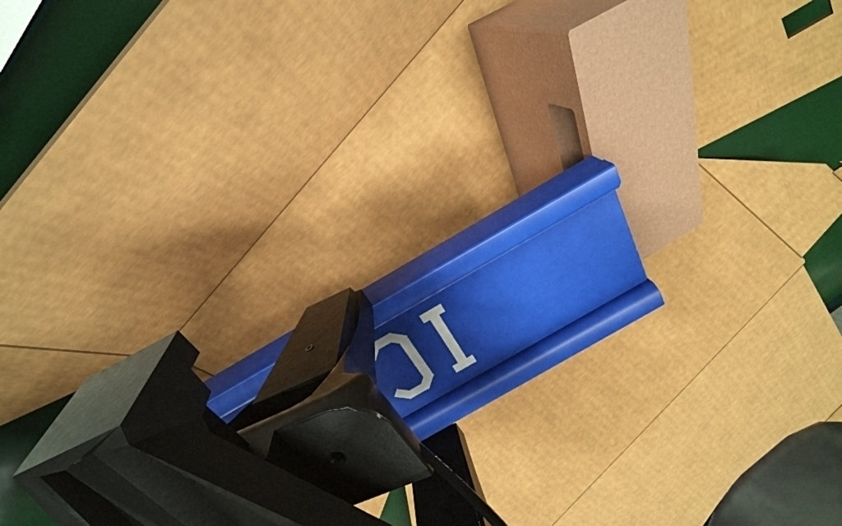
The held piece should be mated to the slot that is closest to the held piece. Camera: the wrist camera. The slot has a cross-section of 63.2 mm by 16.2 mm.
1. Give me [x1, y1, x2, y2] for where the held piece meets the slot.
[320, 26, 820, 526]
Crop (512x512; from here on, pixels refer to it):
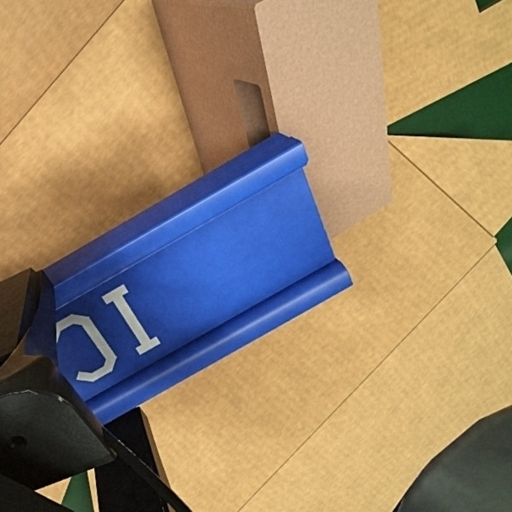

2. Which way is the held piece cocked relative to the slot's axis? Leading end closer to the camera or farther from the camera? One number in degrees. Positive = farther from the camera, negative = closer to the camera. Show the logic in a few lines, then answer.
If it were straight, the held piece would be seen about 61° from end-on
It's seen about 72° from end-on
Its tail end leans 72 - 61 = 11° farther from the camera, so its leading end points closer to the camera
So: -11

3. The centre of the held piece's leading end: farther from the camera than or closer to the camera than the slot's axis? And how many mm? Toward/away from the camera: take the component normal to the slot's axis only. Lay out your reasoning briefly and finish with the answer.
Leading end at (318, 211), slot at (262, 156)
Gap along the axis ≈ 4.1 mm
Pushed straight in, it lands at (327, 205)
Its miss has a component of 28.8 px closer to the camera
Scale that way ≈ 1.37 px/mm
Offset = 28.8 / 1.37 = 21.0 mm
So: 21.0 mm closer

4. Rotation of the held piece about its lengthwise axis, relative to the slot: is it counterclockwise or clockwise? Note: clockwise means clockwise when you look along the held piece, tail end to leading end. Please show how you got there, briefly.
Across its leading end, its midline runs from (290, 135) to (342, 276)
Matched to the slot, that would run from (295, 138) to (336, 272)
So it's rolled about 6° counterclockwise
So: counterclockwise
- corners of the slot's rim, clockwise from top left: (232, 78), (259, 85), (289, 228), (265, 213)
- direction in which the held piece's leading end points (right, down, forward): [0.86, -0.50, -0.05]
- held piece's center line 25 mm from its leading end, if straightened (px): (259, 247)
